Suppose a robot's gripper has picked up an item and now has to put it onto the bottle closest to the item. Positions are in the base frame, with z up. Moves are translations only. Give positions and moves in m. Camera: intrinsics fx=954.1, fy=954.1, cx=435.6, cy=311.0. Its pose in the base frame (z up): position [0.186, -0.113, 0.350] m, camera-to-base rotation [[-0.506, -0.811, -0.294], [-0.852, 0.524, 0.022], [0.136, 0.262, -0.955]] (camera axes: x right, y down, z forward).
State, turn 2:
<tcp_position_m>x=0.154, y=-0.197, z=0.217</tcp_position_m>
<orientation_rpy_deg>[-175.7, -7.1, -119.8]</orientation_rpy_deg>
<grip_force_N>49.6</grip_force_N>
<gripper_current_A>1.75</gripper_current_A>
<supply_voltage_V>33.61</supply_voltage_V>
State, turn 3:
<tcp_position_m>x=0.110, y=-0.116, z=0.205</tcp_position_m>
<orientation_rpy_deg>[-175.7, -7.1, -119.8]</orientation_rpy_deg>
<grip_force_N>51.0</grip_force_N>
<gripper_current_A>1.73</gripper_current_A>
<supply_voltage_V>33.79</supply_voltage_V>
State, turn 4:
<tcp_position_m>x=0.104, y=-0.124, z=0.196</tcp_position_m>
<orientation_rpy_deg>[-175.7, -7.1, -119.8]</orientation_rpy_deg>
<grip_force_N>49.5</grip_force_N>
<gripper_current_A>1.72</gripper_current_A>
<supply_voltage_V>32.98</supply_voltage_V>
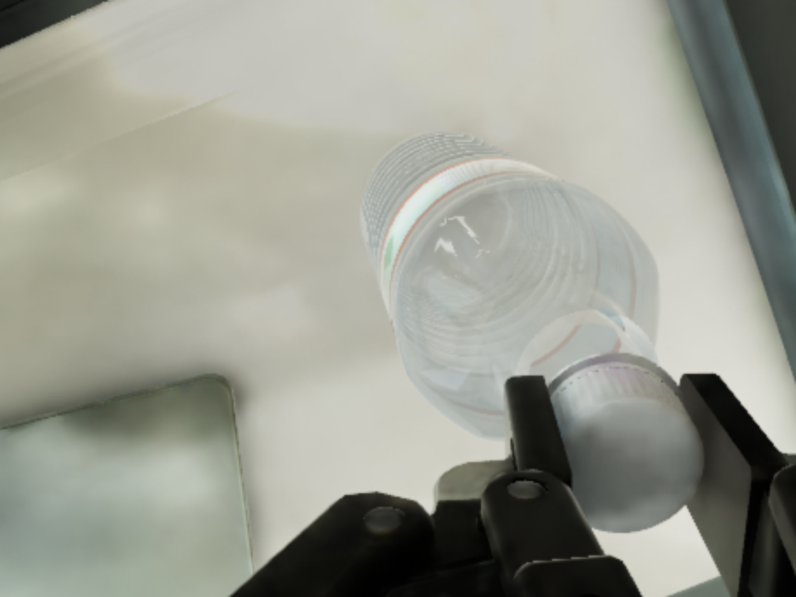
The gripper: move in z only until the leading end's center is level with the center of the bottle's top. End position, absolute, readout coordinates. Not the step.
x=0.104, y=-0.124, z=0.192
